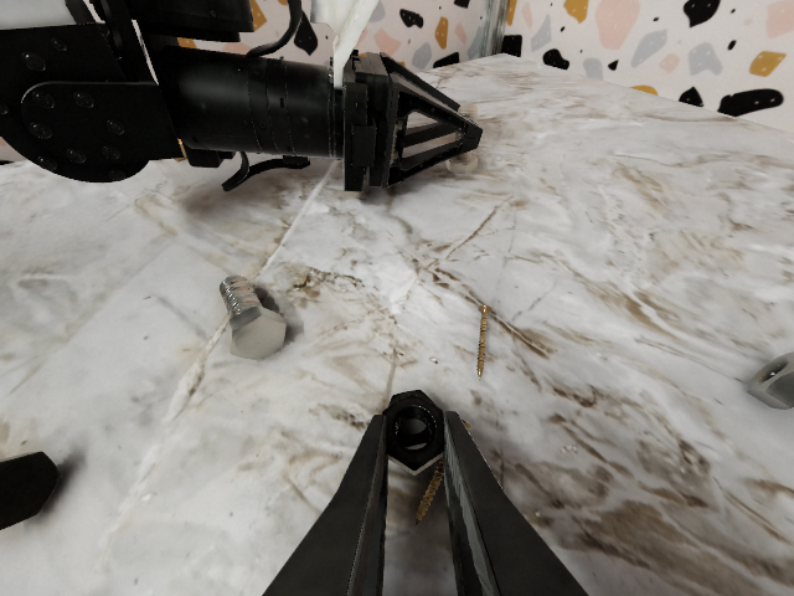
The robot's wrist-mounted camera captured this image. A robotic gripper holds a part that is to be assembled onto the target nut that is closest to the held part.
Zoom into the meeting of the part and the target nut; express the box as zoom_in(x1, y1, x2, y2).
zoom_in(330, 340, 520, 530)
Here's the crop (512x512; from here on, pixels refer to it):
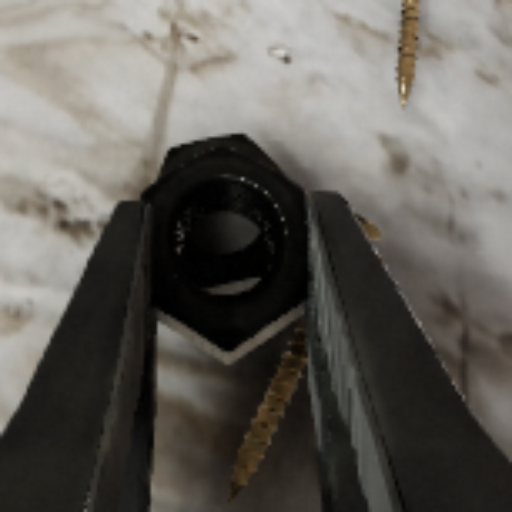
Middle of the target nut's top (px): (220, 206)
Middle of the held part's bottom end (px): (224, 261)
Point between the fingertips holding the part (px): (224, 233)
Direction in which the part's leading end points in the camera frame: [0.05, 0.61, 0.79]
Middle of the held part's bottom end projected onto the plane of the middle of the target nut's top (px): (224, 271)

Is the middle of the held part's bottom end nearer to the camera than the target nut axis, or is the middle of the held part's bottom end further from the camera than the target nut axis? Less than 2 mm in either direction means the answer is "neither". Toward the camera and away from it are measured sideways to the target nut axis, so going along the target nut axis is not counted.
Nearer

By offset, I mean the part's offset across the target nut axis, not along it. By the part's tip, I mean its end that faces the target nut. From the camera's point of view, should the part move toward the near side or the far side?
Toward the far side.
